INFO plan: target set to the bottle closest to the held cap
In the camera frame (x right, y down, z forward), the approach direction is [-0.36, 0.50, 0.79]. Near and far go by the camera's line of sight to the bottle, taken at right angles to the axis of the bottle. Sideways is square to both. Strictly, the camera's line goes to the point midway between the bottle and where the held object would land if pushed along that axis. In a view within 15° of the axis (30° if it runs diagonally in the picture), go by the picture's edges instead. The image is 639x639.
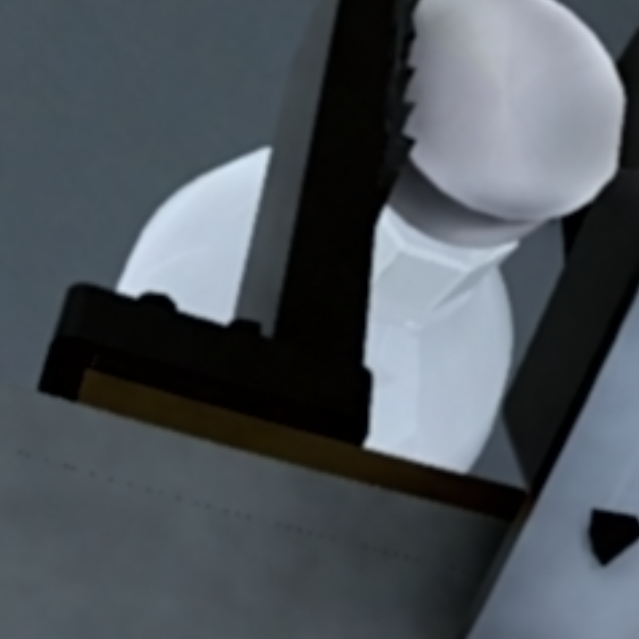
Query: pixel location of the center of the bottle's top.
(443, 188)
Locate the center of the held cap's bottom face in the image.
(464, 143)
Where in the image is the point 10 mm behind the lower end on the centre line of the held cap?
(490, 115)
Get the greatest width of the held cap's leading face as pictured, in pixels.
222
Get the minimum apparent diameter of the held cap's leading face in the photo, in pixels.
189
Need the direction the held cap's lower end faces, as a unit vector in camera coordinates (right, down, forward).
[-0.28, 0.36, 0.89]
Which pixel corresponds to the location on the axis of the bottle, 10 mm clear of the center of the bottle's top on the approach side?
(474, 152)
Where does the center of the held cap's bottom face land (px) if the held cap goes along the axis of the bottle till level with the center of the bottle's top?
(450, 160)
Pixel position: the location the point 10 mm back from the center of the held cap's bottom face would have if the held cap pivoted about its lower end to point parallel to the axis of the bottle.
(496, 105)
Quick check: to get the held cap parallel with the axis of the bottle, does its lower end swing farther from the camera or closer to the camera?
Closer
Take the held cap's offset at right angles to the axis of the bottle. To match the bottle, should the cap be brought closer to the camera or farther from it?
Closer
